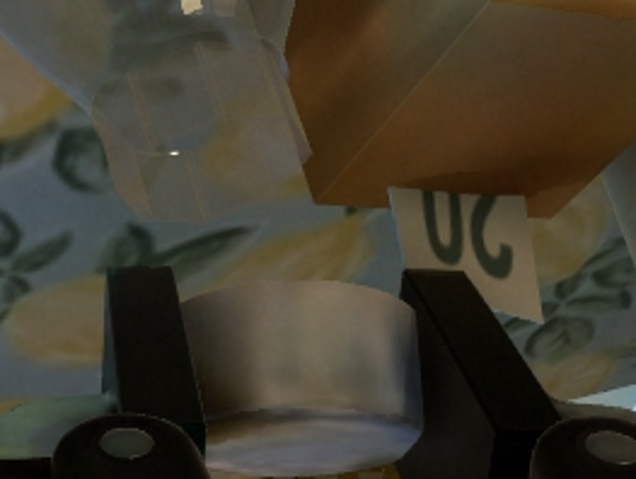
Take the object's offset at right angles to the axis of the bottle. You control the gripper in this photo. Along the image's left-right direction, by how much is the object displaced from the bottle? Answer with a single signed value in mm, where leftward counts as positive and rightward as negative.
-2.5 mm

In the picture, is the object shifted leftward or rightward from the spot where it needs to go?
It's shifted rightward.

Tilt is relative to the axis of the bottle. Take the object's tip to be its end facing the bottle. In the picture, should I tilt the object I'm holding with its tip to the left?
Yes

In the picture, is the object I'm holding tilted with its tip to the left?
No

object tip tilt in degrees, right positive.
14

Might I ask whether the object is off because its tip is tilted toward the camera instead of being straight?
Yes
